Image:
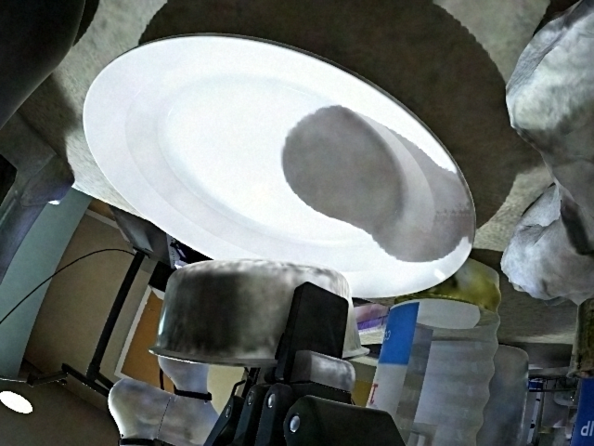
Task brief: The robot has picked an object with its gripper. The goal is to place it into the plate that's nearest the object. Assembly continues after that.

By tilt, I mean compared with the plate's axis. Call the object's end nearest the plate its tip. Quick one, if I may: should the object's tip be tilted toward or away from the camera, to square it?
Away
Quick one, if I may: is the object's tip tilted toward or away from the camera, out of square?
Toward
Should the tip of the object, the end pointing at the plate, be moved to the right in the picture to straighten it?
Yes
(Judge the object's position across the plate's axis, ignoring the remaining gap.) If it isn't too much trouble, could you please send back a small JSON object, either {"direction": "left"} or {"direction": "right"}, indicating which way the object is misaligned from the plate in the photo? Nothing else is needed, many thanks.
{"direction": "right"}
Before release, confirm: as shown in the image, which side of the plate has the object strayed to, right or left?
Right
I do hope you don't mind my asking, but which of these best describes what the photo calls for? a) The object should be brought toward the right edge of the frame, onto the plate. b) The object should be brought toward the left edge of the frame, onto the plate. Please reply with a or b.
b
